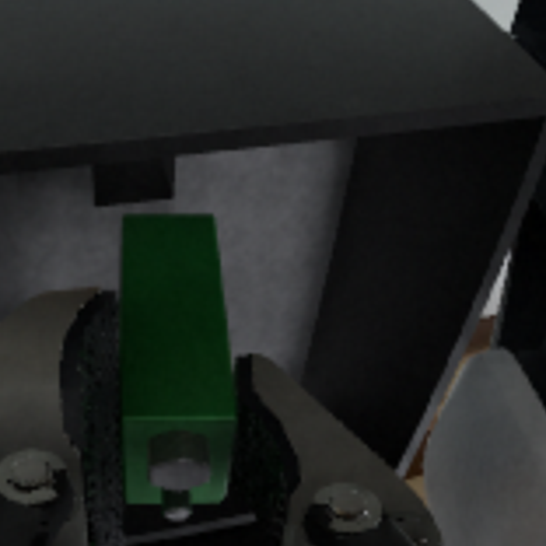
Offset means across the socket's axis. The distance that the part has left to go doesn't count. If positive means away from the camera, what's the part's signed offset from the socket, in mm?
+2 mm
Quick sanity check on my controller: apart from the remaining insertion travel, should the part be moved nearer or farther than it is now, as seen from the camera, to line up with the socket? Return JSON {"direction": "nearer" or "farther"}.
{"direction": "nearer"}
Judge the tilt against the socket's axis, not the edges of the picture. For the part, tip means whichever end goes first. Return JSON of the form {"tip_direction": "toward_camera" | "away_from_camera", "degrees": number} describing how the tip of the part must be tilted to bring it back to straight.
{"tip_direction": "toward_camera", "degrees": 3}
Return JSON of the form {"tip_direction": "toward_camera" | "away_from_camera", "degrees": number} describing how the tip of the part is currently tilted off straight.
{"tip_direction": "away_from_camera", "degrees": 3}
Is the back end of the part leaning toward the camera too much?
Yes
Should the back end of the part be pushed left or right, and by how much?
Right, 10°
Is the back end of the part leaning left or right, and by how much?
Left, 10°
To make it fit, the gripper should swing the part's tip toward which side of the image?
Left
